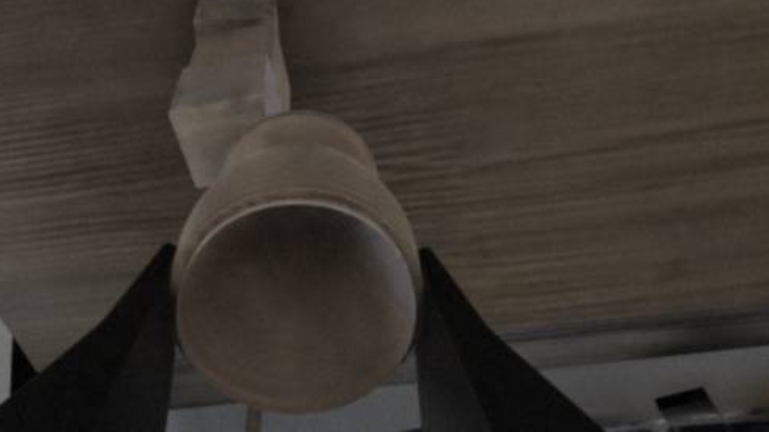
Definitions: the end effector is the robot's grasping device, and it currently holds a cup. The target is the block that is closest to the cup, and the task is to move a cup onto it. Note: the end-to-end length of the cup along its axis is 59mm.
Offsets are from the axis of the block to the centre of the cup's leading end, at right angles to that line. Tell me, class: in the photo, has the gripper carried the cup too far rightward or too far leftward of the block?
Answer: It has carried it too far rightward.

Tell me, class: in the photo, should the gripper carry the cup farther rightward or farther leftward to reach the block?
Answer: It should carry it farther leftward.

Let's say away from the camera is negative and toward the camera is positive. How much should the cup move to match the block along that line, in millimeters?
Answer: -13 mm

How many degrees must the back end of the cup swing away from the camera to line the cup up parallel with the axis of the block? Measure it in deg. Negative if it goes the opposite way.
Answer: 14
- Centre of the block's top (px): [226, 145]
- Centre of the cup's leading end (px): [297, 185]
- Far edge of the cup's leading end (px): [287, 256]
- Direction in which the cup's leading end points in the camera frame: [0.00, -0.35, 0.94]
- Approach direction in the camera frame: [0.01, -0.56, 0.83]
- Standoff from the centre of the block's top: 33 mm
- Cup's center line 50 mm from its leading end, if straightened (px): [291, 340]
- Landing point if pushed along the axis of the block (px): [300, 117]
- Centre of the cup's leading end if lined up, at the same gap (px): [213, 215]
